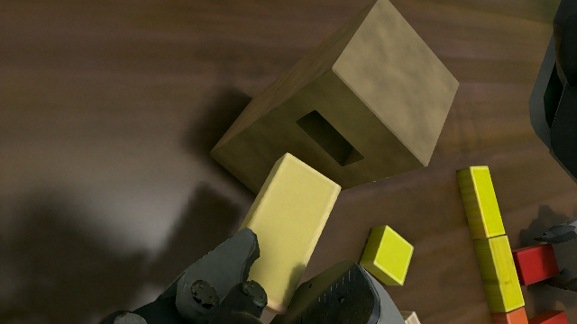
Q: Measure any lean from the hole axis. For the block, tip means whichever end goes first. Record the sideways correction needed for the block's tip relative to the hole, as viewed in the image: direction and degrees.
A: Right, 4°
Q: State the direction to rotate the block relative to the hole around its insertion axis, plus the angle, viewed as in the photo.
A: clockwise, 10°
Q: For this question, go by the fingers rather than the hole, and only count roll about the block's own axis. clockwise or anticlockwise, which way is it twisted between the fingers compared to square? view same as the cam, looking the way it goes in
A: anticlockwise
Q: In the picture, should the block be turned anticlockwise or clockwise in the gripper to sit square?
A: clockwise
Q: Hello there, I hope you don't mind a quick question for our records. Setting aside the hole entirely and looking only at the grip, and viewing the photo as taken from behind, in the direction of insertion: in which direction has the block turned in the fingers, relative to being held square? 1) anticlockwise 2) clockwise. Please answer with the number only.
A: 1
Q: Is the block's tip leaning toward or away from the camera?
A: It's leaning toward the camera.
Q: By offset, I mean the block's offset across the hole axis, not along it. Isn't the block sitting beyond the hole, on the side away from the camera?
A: Yes
